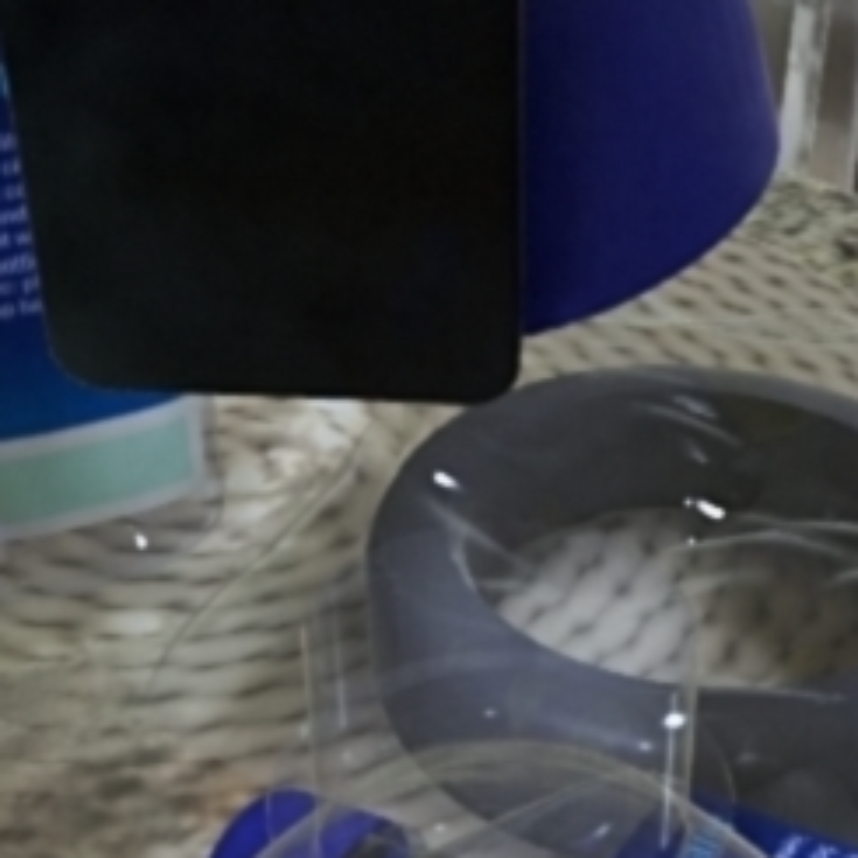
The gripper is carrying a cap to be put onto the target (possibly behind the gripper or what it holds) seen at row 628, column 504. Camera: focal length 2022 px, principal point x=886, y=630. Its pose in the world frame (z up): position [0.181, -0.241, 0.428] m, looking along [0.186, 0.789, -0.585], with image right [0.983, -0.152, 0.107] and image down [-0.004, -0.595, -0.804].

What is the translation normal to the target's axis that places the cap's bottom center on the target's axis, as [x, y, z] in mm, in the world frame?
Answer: [-0.1, 1.5, 0.0]
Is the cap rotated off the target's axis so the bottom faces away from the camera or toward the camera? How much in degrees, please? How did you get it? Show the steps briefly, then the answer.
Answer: If it were straight, the cap would be seen about 66° from end-on
It's seen about 61° from end-on
Its top leans 66 - 61 = 5° toward the camera, so its bottom points away from the camera
Answer: away, 5 degrees
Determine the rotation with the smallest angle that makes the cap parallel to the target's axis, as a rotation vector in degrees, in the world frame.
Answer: [-6, 15, 0]
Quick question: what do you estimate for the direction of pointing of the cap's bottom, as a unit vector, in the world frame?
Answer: [0.27, 0.10, -0.96]
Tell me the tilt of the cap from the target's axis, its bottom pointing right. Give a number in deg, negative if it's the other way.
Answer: 15
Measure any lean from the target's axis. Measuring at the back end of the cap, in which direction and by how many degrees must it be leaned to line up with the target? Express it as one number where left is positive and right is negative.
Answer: -15°
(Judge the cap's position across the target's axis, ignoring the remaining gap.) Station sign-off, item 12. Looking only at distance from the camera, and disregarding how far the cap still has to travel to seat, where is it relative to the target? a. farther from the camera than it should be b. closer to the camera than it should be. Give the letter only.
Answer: b
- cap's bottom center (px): x=504, y=187
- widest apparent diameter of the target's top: 396 px
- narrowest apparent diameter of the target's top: 231 px
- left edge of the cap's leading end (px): x=228, y=244
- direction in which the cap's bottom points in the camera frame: [0.14, 0.71, 0.69]
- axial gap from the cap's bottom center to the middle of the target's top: 31.5 mm
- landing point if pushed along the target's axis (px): x=505, y=642
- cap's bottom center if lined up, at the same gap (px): x=502, y=176
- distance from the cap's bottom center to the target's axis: 1.5 mm
